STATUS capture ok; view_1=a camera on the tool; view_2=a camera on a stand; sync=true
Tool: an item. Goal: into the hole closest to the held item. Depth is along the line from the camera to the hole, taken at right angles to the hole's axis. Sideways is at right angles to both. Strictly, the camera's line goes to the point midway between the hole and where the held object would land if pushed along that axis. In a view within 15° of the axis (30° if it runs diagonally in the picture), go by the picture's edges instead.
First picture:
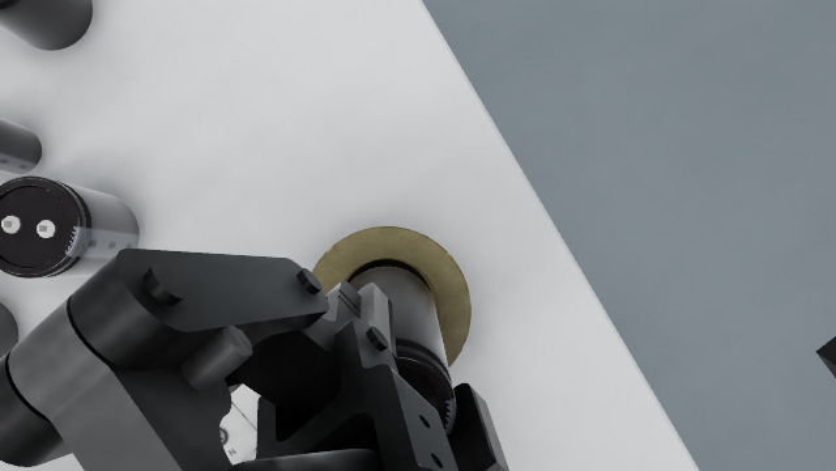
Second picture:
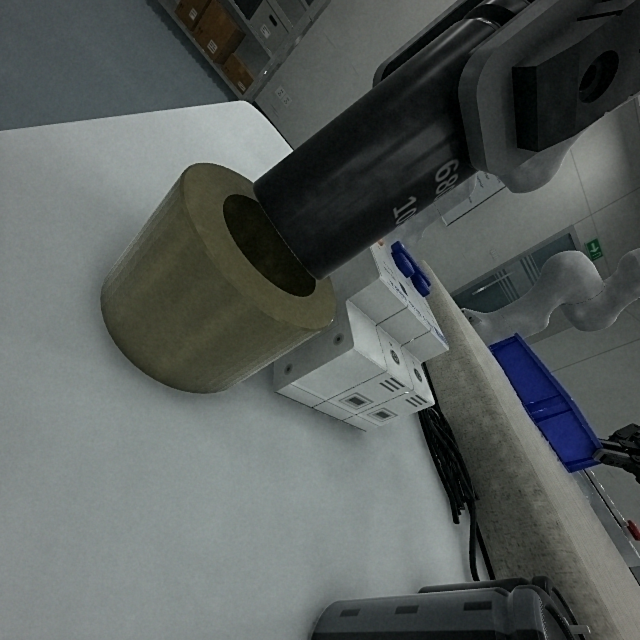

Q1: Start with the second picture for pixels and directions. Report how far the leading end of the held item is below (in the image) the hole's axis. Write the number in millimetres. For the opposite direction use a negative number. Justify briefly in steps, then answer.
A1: Leading end at (286, 236), hole at (275, 245)
Gap along the axis ≈ 4.3 mm
Pushed straight in, it lands at (275, 246)
Its miss has a component of 0.8 px toward the bottom of the picture
Scale that way ≈ 3.79 px/mm
Offset = 0.8 / 3.79 = 0.2 mm
Final answer: 0.2
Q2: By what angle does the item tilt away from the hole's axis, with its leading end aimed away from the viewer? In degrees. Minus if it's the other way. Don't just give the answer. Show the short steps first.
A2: If it were straight, the item would be seen about 68° from end-on
It's seen about 85° from end-on
Its back end leans 85 - 68 = 17° away from the viewer, so its leading end points toward the viewer
Final answer: -17
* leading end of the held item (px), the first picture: (386, 311)
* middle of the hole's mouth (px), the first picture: (387, 310)
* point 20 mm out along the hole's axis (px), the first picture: (387, 314)
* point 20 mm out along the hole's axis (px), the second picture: (330, 195)
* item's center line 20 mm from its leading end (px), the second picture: (348, 190)
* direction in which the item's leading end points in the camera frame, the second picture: [-0.82, 0.55, 0.15]
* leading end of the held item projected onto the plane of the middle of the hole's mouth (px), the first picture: (386, 310)
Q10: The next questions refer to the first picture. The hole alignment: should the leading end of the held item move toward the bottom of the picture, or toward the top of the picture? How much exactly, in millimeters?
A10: 0.1 mm down
